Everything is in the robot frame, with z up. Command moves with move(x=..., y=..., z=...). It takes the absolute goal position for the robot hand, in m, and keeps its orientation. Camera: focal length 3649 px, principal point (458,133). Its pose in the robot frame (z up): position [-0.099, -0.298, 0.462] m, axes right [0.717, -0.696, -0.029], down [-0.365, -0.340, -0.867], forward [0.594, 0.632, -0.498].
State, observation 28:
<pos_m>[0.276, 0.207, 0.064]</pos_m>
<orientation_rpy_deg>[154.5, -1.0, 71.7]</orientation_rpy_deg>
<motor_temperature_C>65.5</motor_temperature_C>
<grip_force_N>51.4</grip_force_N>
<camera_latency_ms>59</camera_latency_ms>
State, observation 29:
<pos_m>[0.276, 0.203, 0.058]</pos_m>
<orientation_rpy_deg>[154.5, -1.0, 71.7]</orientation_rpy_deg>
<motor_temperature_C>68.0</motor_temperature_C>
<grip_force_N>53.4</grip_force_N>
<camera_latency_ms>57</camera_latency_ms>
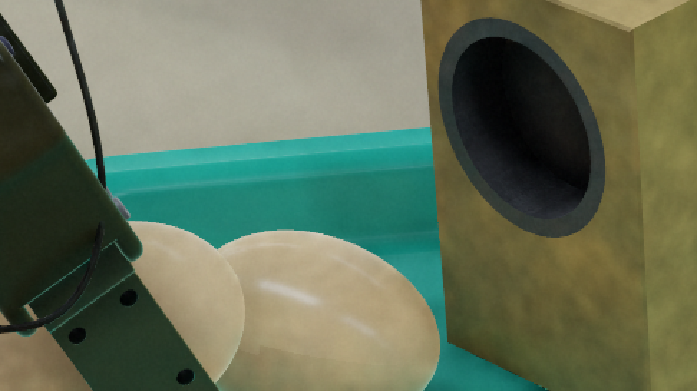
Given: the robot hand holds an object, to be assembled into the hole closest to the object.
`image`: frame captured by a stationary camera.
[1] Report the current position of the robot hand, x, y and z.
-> [0.276, 0.203, 0.058]

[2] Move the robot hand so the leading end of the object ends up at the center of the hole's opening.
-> move(x=0.353, y=0.198, z=0.065)

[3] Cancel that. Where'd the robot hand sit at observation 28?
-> [0.276, 0.207, 0.064]
